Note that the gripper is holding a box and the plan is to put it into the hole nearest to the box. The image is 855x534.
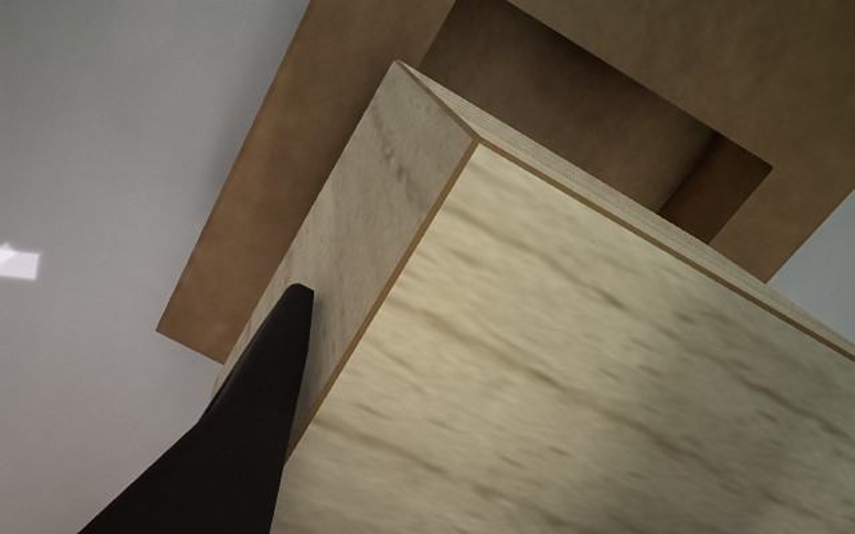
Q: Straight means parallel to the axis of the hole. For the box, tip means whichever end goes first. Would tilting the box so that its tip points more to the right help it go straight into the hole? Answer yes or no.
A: yes
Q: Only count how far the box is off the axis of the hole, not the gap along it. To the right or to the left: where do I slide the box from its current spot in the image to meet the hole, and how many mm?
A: To the right, 15.4 mm
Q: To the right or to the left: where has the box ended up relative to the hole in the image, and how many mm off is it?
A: To the left, 15.4 mm
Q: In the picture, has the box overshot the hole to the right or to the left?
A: It has overshot to the left.
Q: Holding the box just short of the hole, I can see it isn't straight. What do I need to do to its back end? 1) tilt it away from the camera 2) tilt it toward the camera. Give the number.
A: 1
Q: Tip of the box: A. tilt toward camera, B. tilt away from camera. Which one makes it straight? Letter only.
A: A
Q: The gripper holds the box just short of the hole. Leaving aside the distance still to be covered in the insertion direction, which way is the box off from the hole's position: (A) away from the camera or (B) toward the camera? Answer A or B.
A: A
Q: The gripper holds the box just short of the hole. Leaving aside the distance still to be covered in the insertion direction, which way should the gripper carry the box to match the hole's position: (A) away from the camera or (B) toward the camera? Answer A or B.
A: B
